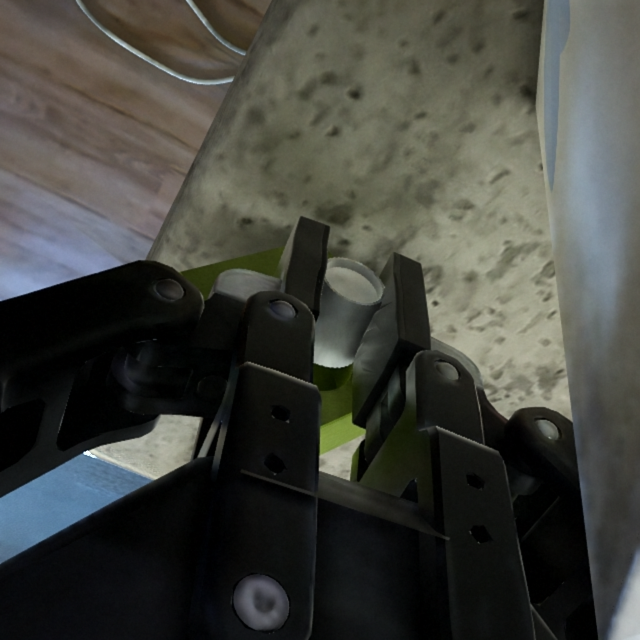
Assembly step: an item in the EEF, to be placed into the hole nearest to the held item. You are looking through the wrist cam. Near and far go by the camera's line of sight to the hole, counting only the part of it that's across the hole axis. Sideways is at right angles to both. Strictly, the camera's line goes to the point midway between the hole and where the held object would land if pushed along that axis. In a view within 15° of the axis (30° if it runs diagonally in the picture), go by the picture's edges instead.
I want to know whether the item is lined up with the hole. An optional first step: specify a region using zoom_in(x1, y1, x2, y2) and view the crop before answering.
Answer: zoom_in(190, 190, 420, 420)
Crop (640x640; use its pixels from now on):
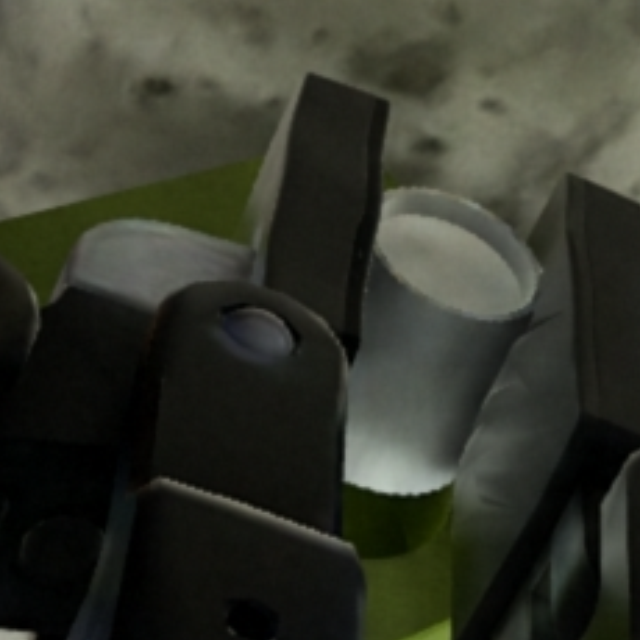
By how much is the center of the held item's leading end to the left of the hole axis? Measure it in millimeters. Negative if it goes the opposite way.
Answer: 0
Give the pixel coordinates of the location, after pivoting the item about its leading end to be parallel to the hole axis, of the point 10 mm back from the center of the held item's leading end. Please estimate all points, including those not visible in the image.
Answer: x=409, y=337
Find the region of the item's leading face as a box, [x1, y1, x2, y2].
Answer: [258, 335, 468, 498]
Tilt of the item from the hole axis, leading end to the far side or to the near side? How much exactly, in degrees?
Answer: near side, 7°
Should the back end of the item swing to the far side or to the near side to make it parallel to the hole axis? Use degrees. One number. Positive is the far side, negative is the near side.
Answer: -7
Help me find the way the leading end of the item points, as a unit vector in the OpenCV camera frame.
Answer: [-0.37, 0.70, 0.62]
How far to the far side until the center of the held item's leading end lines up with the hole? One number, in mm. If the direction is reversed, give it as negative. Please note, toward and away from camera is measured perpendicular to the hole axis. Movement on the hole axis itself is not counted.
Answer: 3
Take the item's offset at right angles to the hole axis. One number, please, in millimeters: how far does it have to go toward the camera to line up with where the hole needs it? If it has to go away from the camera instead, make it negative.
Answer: -3 mm
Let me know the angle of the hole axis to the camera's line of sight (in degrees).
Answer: 42°
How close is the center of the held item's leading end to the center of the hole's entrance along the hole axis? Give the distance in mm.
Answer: 9 mm
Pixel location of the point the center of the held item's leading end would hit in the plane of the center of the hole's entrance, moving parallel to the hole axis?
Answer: x=327, y=479
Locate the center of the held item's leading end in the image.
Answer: x=364, y=415
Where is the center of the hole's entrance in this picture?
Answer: x=342, y=460
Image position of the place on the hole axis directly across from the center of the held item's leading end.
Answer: x=379, y=396
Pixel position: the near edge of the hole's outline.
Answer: x=295, y=541
